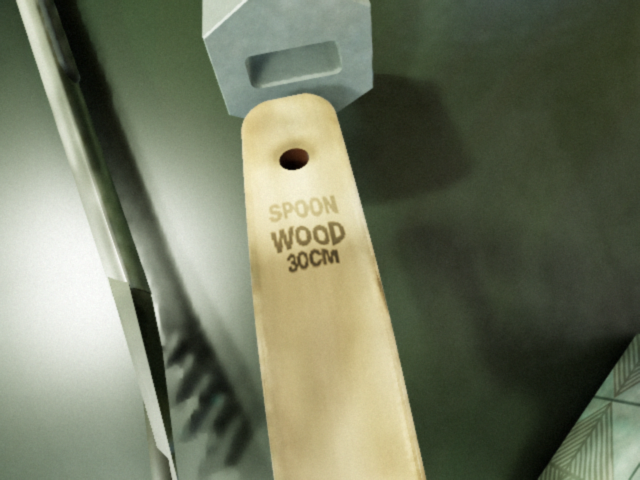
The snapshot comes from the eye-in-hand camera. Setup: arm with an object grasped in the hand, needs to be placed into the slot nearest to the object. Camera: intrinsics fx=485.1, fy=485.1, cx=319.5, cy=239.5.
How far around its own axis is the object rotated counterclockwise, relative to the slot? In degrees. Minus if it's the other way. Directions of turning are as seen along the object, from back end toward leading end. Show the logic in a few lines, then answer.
Across its leading end, its midline runs from [259, 112] to [313, 101]
Matched to the slot, that would run from [259, 111] to [313, 101]
So it's rolled about 0°
Answer: 0
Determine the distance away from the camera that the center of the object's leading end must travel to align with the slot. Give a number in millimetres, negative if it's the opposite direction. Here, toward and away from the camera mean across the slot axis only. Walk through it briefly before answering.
Leading end at [286, 106], slot at [294, 65]
Gap along the axis ≈ 12.7 mm
Pushed straight in, it lands at [281, 74]
Its miss has a component of 6.8 px away from the camera
Scale that way ≈ 3.52 px/mm
Offset = 6.8 / 3.52 = 1.9 mm
Answer: -1.9
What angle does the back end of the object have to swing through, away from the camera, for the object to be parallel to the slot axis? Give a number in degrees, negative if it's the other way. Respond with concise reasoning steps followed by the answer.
Leading end at [286, 106]
50 mm back along its center line: [317, 287]
If it were straight, that would be at [314, 288]
The difference has a component of 0.1 px toward the camera
At about 2.94 px/mm, that's 0.1 / 2.94 = 0.0 mm
Its back end leans asin(0.0 / 50) = 0° that way
Answer: 0
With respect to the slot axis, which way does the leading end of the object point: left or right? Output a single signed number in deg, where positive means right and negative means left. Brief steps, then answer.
Leading end at [286, 106]
50 mm back along its center line: [317, 287]
If it were straight, that would be at [314, 288]
The difference has a component of 2.9 px right
At about 5.74 px/mm, that's 2.9 / 5.74 = 0.5 mm
Its back end leans asin(0.5 / 50) = 1° that way, so its leading end points left
Answer: -1
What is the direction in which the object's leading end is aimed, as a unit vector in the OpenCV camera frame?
[-0.15, -0.79, 0.59]
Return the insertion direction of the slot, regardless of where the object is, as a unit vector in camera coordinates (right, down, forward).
[-0.14, -0.80, 0.59]
